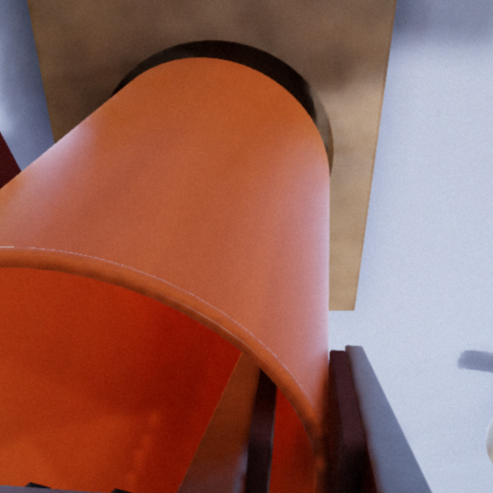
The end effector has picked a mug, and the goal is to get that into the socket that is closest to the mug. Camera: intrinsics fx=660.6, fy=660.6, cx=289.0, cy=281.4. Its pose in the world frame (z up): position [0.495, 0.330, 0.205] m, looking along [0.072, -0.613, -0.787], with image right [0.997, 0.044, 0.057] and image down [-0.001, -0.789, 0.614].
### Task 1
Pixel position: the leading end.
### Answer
[213, 173]
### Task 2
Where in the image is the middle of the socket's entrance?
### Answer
[218, 157]
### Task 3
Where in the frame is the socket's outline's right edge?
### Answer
[332, 167]
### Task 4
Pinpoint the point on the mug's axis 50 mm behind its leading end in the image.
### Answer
[169, 270]
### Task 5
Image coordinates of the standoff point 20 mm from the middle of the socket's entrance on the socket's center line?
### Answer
[216, 191]
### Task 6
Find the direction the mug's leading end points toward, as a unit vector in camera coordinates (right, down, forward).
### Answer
[0.11, -0.58, 0.80]
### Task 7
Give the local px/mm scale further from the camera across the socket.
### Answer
3.0
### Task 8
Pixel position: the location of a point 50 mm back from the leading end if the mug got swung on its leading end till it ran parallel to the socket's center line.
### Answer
[206, 277]
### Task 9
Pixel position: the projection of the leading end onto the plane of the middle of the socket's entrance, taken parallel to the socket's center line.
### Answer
[214, 157]
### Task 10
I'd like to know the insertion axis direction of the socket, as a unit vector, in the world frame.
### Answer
[0.00, 0.00, -1.00]
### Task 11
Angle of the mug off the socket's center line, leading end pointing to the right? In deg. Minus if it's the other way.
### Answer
10
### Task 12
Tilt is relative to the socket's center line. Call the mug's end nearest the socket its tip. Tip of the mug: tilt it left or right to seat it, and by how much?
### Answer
Left by 10°
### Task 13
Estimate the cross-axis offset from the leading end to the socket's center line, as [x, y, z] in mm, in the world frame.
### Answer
[1.0, -0.1, 0.0]
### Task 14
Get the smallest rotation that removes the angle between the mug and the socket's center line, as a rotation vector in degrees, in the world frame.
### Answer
[2, 10, 0]
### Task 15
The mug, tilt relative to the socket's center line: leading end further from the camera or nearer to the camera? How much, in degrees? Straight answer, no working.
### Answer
further, 1°
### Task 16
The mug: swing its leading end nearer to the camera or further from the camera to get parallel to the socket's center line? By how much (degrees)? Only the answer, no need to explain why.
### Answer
nearer, 1°
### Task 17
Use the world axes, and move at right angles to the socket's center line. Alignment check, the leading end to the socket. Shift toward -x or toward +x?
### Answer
+x
